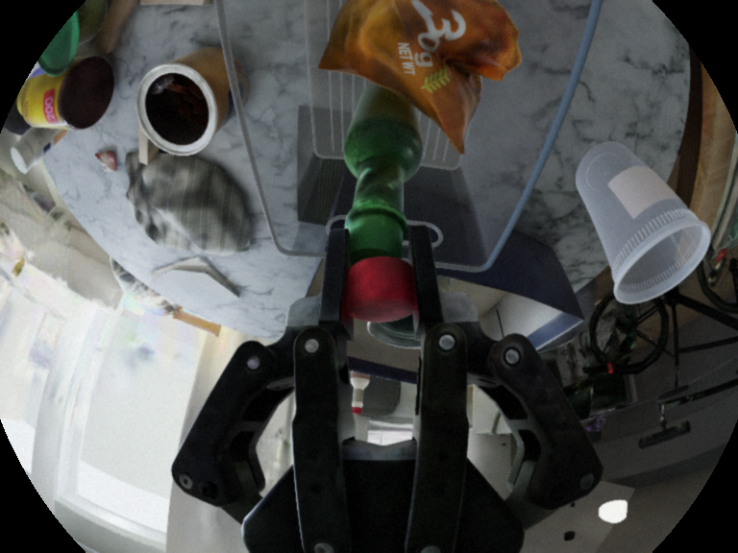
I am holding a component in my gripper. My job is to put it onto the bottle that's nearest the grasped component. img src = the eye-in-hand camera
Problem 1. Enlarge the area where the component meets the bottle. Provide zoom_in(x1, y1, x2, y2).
zoom_in(300, 210, 450, 360)
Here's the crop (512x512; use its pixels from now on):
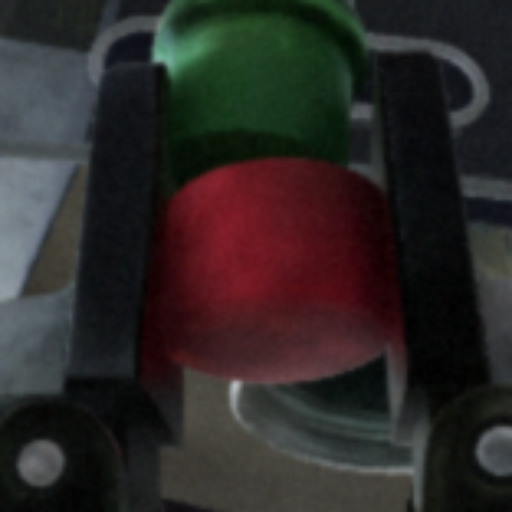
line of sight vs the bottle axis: 53°
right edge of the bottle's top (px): (347, 202)
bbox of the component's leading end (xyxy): [162, 156, 389, 273]
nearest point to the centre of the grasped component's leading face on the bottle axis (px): (245, 220)
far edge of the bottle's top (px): (244, 248)
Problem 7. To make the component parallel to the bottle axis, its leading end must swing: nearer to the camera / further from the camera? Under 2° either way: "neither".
further
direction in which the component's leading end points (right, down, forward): [-0.01, -0.86, 0.50]
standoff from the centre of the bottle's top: 3.4 mm
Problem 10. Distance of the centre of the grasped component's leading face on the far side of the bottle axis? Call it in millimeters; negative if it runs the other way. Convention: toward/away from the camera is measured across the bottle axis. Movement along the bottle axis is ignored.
-0.3
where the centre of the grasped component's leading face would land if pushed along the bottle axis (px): (278, 195)
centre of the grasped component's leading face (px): (276, 221)
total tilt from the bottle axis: 7°
